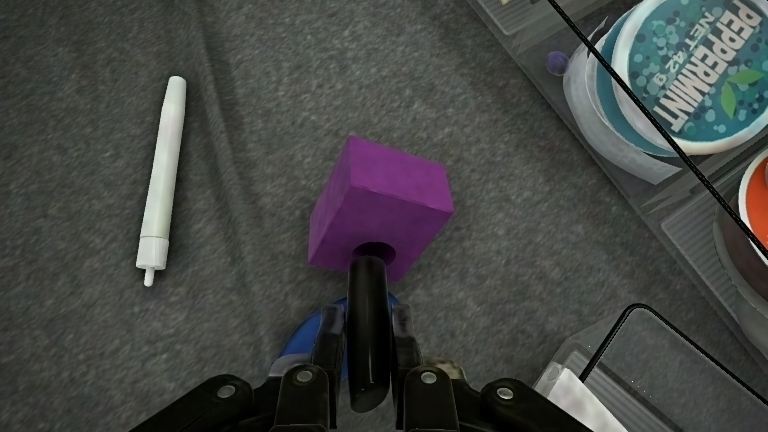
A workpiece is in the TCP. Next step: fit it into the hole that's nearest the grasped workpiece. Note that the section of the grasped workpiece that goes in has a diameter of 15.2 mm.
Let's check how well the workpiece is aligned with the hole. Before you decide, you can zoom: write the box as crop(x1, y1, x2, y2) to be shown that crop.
crop(270, 180, 490, 400)
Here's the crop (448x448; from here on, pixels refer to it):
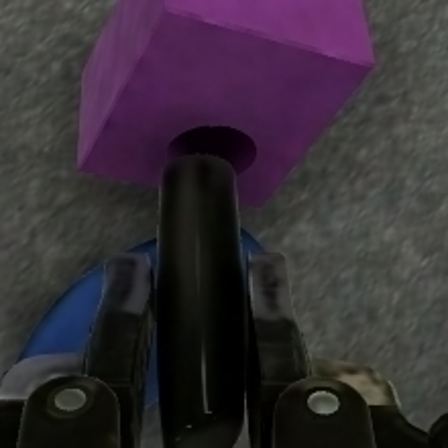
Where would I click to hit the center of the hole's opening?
x=211, y=154
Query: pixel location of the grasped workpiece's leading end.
x=198, y=172
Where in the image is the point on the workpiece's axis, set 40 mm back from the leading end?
x=200, y=380
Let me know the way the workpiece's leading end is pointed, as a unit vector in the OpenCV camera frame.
[-0.03, -0.80, 0.60]
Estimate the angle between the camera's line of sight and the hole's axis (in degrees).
52 deg
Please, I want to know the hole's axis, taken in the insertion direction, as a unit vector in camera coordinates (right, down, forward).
[-0.07, -0.73, 0.67]
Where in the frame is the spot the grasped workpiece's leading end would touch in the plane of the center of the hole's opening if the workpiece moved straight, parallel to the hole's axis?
x=196, y=147
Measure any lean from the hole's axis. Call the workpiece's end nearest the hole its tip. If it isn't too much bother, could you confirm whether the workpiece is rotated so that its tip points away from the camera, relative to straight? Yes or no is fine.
No
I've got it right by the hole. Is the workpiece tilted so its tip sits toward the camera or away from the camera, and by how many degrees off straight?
Tip toward the camera, 5°
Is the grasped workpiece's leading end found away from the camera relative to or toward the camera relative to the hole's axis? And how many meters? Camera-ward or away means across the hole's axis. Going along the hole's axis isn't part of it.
toward, 0.0024 m
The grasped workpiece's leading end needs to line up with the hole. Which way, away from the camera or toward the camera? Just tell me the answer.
away
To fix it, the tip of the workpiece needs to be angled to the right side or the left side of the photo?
It needs to be angled to the left side.
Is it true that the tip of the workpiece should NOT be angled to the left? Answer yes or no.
no
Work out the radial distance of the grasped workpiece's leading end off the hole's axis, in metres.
0.0037 m
